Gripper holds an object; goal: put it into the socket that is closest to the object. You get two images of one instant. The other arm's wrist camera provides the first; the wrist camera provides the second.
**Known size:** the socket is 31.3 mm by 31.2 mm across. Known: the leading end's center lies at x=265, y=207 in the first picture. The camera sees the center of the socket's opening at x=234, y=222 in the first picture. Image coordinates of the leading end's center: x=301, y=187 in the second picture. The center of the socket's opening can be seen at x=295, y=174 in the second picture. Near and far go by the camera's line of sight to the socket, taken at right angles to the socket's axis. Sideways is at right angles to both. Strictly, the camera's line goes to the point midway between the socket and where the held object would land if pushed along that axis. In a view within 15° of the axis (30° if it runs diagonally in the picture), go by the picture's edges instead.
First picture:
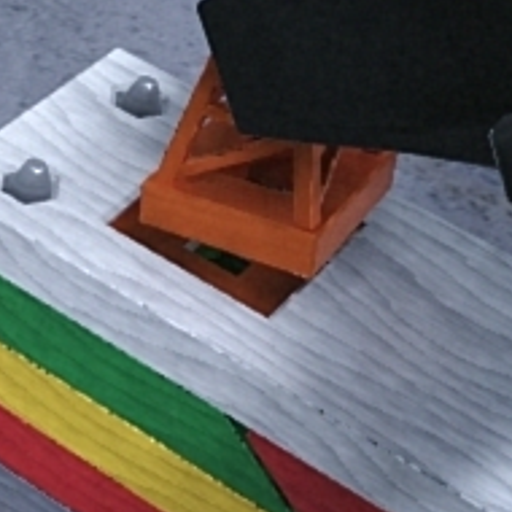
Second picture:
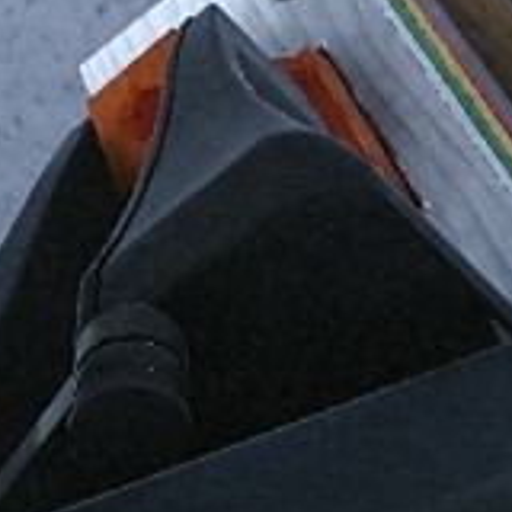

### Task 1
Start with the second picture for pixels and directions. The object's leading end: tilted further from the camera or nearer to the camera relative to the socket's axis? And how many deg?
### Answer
nearer, 9.1°
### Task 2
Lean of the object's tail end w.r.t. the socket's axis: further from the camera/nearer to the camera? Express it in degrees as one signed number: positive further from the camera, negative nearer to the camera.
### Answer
9.1
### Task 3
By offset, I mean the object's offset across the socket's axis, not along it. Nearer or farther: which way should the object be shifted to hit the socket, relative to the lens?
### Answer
Farther
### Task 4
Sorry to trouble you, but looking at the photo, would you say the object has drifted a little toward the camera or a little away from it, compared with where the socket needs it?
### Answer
toward
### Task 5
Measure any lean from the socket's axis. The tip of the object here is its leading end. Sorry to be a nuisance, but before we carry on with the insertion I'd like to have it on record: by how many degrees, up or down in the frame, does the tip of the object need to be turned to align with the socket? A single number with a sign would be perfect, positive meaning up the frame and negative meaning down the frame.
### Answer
+7.4°
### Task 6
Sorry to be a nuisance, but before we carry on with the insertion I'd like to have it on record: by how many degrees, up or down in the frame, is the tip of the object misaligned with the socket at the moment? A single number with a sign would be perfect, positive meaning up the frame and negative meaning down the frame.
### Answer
-7.4°
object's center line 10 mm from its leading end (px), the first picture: x=272, y=153
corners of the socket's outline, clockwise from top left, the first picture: x=100, y=220, x=202, y=137, x=363, y=224, x=269, y=318
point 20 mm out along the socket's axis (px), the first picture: x=269, y=121
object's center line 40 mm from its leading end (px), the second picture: x=151, y=112
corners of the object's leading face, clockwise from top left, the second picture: x=199, y=168, x=329, y=60, x=421, y=210, x=270, y=330
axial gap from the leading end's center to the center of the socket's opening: 4.6 mm
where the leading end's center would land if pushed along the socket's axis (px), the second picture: x=312, y=190
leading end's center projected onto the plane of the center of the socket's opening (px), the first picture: x=257, y=229
